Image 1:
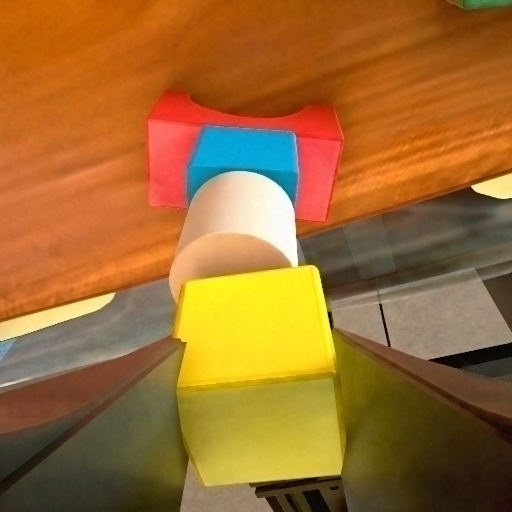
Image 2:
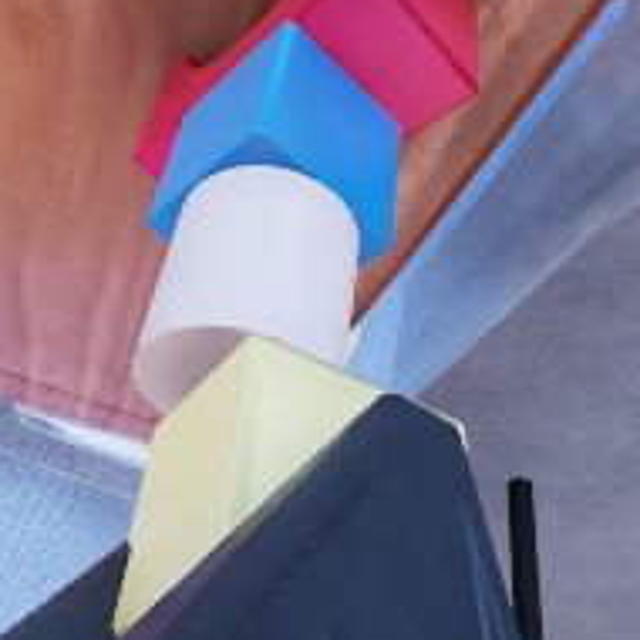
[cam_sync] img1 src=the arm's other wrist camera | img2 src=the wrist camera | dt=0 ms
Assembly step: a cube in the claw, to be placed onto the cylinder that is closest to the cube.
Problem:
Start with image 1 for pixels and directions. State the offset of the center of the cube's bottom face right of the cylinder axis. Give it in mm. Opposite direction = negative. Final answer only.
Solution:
+6.2

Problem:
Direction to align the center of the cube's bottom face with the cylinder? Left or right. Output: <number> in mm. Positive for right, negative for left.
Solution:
-6.2

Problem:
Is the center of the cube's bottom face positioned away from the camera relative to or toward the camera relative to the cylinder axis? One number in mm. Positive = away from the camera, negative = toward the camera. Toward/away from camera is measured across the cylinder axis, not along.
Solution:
+7.1

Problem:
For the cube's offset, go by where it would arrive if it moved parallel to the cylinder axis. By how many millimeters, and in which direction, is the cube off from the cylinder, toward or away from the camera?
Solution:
7.1 mm away from the camera

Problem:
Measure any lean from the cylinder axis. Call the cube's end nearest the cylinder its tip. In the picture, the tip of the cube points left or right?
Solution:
left

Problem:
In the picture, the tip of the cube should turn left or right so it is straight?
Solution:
right

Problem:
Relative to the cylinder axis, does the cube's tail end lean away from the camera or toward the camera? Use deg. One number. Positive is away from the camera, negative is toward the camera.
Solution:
+1.9

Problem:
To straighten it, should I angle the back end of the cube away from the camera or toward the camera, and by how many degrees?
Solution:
Toward the camera, 1.9 degrees
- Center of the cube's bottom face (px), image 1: (259, 324)
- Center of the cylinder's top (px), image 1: (233, 287)
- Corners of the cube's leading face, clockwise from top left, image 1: (178, 279), (317, 260), (329, 362), (211, 376)
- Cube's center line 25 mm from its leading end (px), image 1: (260, 422)
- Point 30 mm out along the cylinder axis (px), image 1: (221, 398)
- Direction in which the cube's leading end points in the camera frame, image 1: [0.00, -0.59, 0.80]
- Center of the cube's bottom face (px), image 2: (300, 424)
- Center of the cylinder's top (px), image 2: (234, 392)
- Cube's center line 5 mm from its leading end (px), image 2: (297, 459)
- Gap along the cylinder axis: 3.4 mm
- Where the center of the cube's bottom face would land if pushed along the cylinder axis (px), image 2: (304, 403)
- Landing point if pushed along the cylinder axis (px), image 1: (259, 314)

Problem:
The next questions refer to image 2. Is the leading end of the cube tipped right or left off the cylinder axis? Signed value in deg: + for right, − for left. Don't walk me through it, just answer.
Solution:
-2.8
